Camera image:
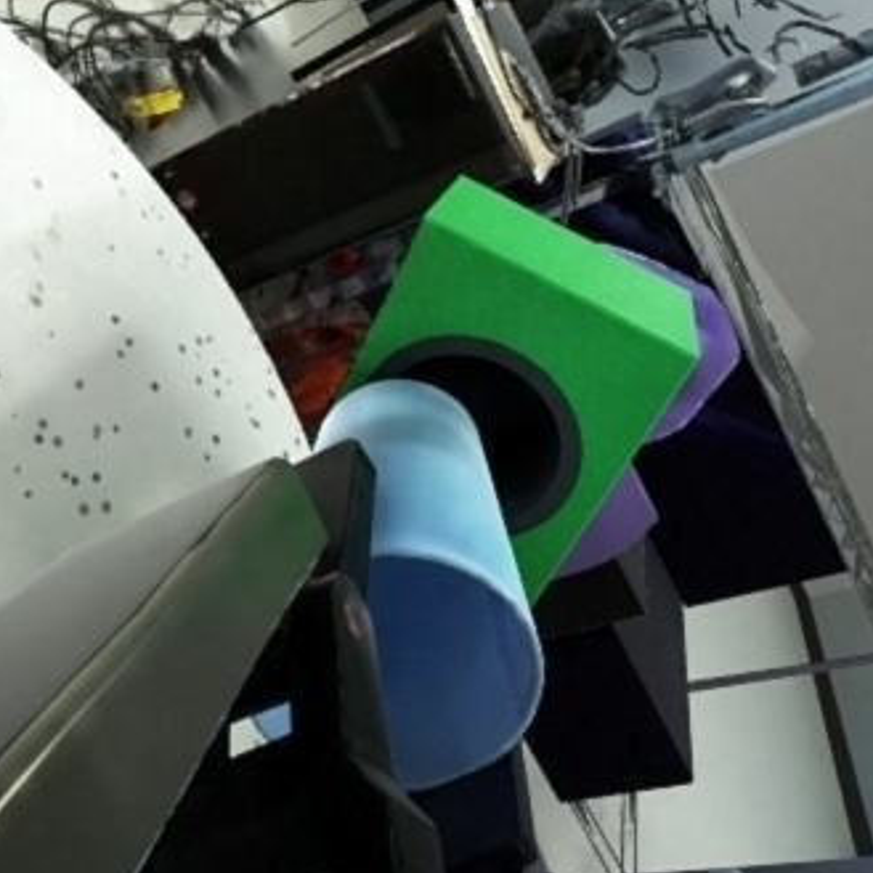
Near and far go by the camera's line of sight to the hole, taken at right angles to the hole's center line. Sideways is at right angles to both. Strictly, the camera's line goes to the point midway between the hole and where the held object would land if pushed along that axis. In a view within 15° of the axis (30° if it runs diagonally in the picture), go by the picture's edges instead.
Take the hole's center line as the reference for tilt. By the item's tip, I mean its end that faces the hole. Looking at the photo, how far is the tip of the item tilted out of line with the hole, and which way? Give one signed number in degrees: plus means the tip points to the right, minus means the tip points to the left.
-14°
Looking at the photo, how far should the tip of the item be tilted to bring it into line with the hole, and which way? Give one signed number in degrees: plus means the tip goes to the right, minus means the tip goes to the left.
14°
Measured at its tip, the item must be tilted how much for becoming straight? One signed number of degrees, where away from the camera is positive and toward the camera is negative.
-6°
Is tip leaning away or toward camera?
away
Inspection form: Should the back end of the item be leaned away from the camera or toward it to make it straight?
The back end should be leaned 6° away from the camera.
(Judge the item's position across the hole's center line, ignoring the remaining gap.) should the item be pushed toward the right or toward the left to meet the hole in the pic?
toward the right
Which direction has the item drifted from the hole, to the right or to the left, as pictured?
It has drifted to the left.
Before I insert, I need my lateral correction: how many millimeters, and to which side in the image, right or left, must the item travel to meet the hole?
13.0 mm, right
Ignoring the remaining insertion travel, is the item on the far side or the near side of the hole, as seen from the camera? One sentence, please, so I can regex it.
It is on the far side.
